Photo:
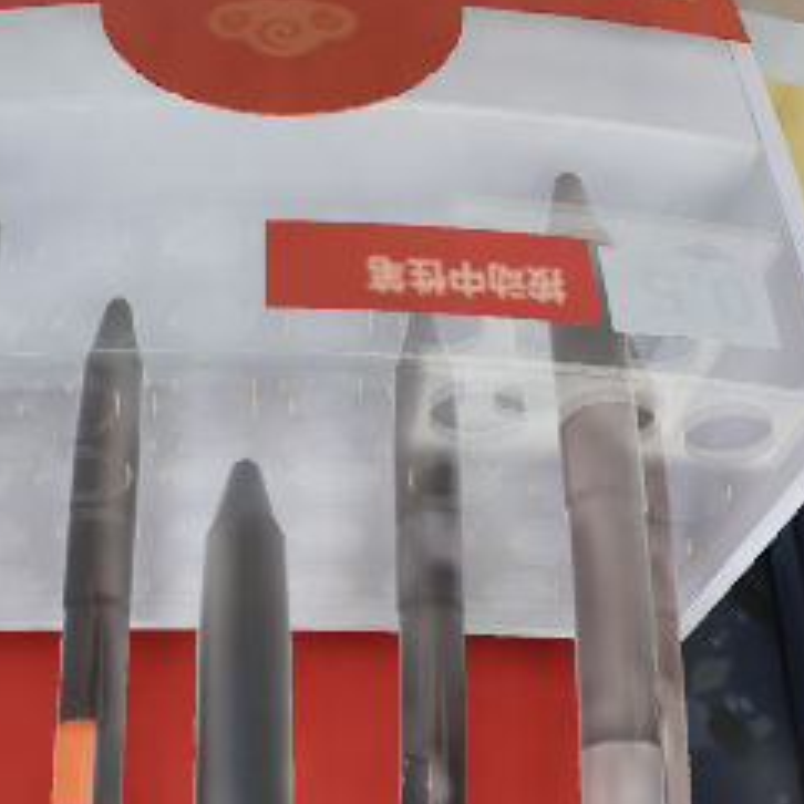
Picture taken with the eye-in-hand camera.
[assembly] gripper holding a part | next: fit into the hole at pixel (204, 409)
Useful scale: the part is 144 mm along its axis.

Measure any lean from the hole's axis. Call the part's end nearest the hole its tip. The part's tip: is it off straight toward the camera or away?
Away, by 12°.
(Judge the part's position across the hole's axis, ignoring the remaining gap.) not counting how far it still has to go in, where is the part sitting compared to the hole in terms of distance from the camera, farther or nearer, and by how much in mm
farther, 6.9 mm
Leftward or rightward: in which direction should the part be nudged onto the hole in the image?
Leftward
